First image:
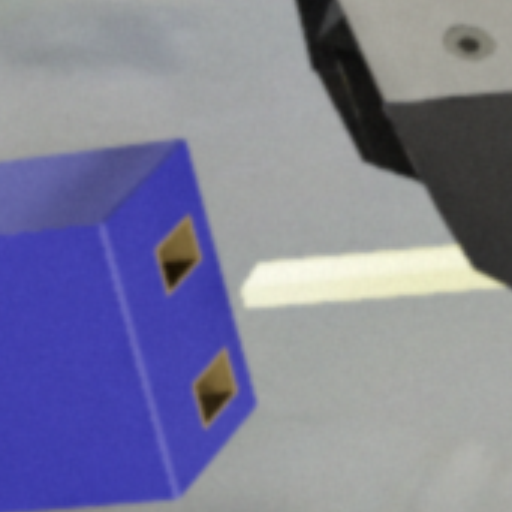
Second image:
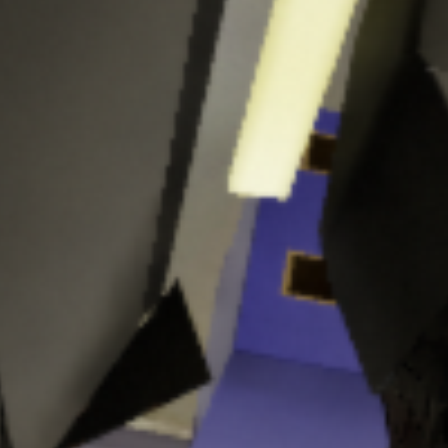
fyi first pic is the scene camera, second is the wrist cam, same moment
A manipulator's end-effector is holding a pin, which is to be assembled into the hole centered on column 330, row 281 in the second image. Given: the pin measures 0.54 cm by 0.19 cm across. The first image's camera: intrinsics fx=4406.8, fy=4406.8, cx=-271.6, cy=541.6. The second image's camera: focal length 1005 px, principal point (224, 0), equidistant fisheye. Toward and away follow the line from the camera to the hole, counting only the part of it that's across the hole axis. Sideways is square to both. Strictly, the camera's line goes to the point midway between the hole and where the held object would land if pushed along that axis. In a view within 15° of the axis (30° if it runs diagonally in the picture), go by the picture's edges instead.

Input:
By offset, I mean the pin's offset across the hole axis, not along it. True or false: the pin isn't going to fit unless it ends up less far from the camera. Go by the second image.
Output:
True

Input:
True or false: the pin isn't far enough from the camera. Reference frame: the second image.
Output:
False

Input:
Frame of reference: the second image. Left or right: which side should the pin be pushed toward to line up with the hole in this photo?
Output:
right

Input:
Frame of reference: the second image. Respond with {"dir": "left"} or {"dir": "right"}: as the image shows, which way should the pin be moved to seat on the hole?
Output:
{"dir": "right"}

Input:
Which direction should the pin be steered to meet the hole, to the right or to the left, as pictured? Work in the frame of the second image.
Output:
It should be steered to the right.
